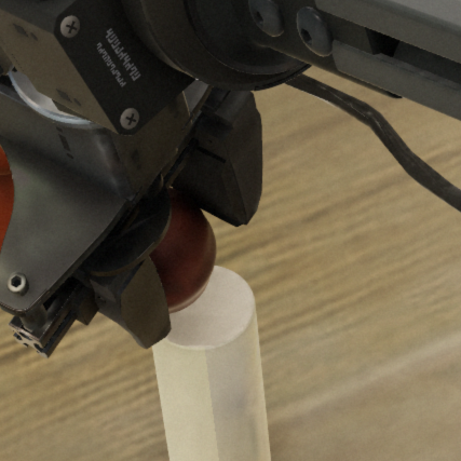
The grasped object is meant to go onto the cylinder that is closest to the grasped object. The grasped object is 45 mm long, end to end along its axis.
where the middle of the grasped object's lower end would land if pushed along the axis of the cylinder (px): x=169, y=301
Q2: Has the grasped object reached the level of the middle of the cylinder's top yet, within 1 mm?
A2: no
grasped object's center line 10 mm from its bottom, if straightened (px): x=161, y=248
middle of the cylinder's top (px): x=200, y=304
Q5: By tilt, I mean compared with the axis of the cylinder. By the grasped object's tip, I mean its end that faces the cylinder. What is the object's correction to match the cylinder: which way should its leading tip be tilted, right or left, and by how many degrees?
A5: Left, 9 degrees
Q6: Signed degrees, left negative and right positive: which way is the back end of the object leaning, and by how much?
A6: -9°
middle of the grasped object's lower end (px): x=165, y=273
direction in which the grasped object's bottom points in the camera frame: [0.22, 0.49, 0.84]
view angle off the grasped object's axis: 32 degrees
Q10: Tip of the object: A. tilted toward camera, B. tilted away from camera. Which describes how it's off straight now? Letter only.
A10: B
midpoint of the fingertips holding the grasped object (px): x=169, y=258
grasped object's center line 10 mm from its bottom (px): x=156, y=254
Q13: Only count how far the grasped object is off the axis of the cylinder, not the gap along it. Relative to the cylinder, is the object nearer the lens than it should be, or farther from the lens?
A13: Farther
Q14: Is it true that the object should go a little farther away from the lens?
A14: No
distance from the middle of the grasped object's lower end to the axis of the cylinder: 8.7 mm
